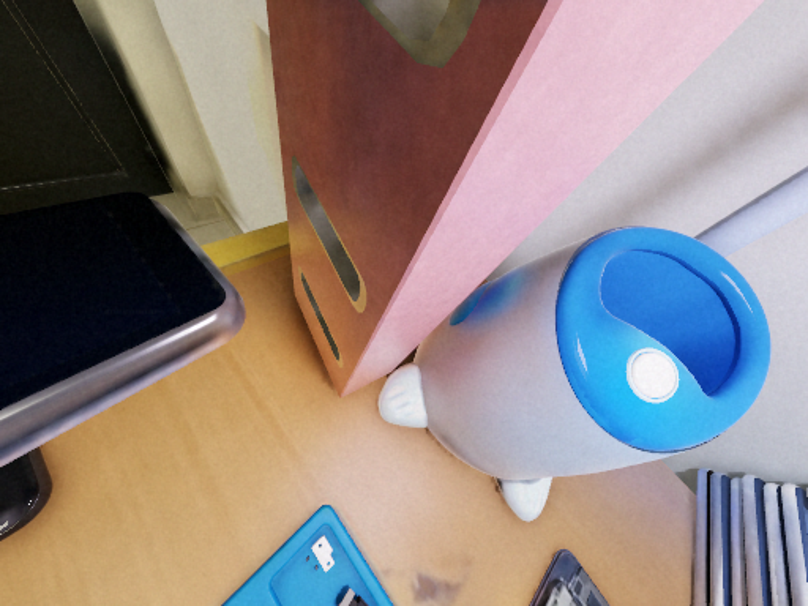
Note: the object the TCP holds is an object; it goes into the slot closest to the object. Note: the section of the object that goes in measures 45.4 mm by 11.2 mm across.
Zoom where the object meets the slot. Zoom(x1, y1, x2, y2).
zoom(90, 0, 570, 480)
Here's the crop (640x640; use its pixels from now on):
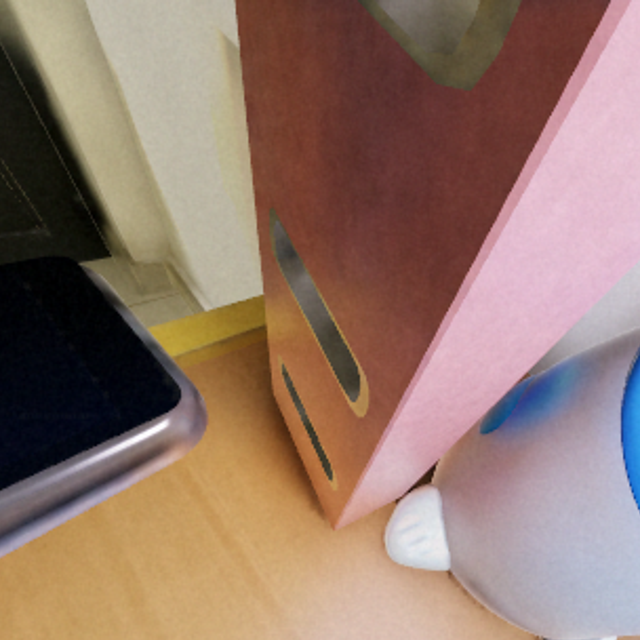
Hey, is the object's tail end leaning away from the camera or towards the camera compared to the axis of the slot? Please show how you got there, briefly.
If it were straight, the object would be seen about 95° from end-on
It's seen about 83° from end-on
Its tail end leans 95 - 83 = 12° towards the camera, so its leading end points away from the camera
Answer: towards
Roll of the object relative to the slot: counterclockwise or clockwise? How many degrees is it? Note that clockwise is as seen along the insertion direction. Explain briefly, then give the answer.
Across its leading end, its midline runs from (144, 318) to (163, 355)
Matched to the slot, that would run from (146, 320) to (162, 353)
So it's rolled about 7° counterclockwise
Answer: counterclockwise, 7°
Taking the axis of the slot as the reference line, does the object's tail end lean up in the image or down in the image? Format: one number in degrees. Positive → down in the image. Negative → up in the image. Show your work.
Leading end at (154, 338)
10 mm back along its center line: (84, 362)
If it were straight, that would be at (79, 351)
The difference has a component of 12.1 px down in the image
At about 6.81 px/mm, that's 12.1 / 6.81 = 1.8 mm
Its tail end leans asin(1.8 / 10) = 10° that way, so its leading end points up in the image
Answer: +10
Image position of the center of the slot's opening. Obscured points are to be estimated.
(312, 308)
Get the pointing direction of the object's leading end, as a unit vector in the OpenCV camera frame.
[0.66, -0.49, 0.57]
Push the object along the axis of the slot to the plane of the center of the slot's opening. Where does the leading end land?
(313, 310)
